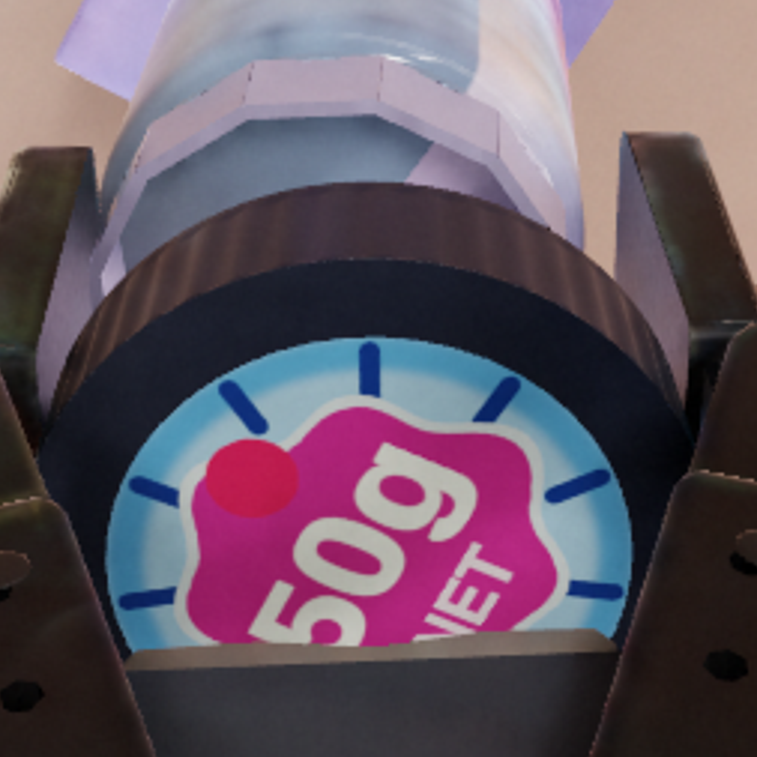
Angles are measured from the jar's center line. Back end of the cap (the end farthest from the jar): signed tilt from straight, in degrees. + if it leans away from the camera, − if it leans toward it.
-4.3°
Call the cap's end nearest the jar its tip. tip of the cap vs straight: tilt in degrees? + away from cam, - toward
+4.3°
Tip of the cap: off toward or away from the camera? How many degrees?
Away, 4.3°
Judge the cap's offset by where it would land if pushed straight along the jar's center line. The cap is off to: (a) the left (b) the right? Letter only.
b
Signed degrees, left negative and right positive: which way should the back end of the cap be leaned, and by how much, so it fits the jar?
-2.6°
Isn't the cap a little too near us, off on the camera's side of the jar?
Yes
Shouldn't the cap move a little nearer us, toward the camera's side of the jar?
No
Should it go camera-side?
No.
